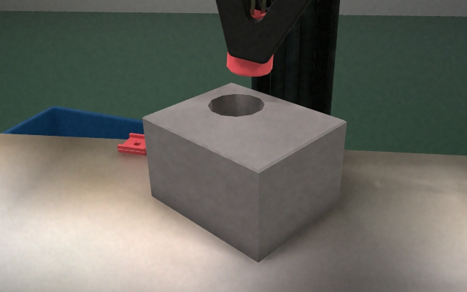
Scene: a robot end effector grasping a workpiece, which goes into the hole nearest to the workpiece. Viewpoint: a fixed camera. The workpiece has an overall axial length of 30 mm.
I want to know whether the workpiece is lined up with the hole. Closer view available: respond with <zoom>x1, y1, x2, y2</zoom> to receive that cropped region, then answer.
<zoom>170, 0, 340, 170</zoom>
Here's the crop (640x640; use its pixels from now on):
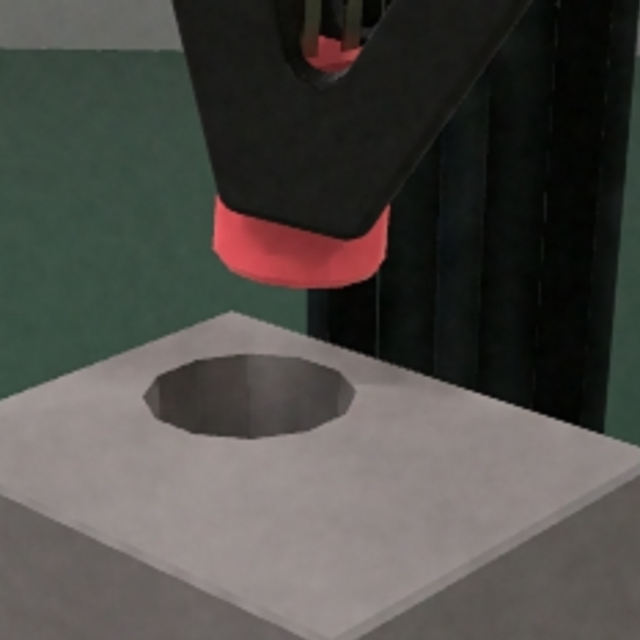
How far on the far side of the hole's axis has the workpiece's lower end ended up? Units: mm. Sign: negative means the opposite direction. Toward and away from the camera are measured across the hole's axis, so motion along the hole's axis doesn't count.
5.1
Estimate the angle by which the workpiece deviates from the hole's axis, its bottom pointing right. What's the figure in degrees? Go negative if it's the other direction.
-4
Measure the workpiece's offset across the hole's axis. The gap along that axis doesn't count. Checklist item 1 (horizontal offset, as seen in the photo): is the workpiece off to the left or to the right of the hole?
Right
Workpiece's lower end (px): (298, 261)
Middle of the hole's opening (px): (249, 394)
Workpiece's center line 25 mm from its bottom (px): (316, 12)
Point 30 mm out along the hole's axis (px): (244, 104)
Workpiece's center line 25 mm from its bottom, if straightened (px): (297, 12)
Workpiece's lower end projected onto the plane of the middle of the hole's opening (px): (299, 374)
